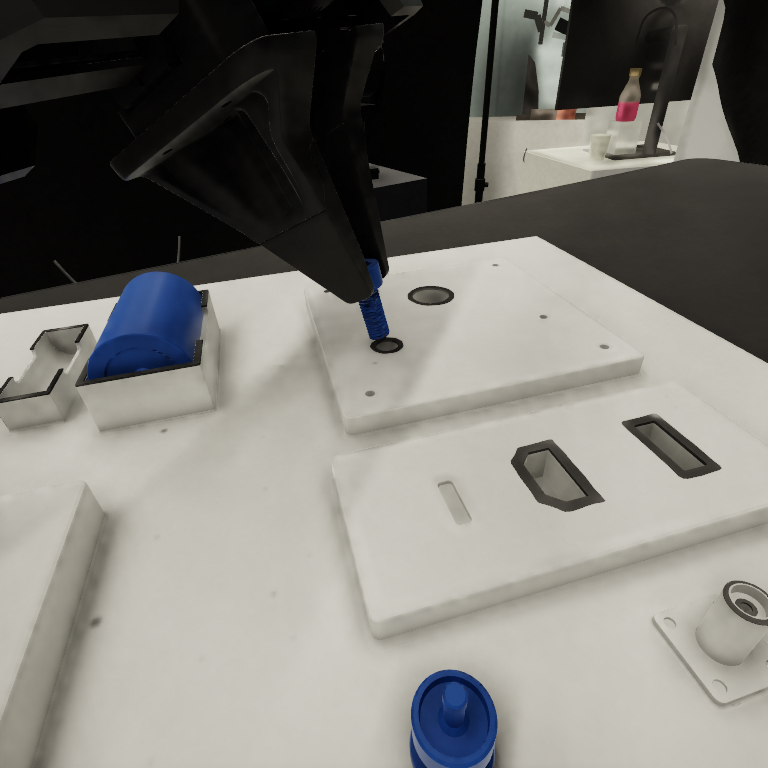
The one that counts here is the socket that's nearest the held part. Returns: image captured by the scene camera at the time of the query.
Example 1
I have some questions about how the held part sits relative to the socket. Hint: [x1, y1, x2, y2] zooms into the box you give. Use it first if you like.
[310, 260, 410, 360]
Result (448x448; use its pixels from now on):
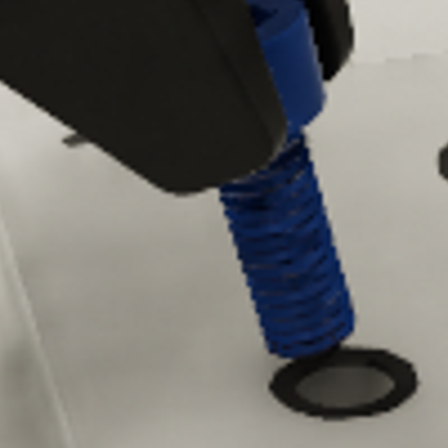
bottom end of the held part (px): (312, 336)
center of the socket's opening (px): (344, 381)
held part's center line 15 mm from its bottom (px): (268, 180)
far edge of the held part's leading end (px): (311, 313)
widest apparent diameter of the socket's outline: 100 px
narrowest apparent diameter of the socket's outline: 50 px
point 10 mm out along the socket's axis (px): (339, 279)
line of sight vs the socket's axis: 60 degrees
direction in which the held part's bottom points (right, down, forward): [0.23, 0.80, 0.56]
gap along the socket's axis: 4.6 mm
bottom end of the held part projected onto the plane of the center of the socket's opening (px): (315, 381)
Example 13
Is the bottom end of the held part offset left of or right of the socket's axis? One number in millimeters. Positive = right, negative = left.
-2.6
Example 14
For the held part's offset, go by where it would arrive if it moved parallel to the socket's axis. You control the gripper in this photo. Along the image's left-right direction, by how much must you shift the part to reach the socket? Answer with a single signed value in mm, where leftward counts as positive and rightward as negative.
-2.6 mm
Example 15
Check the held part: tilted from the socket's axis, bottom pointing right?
yes
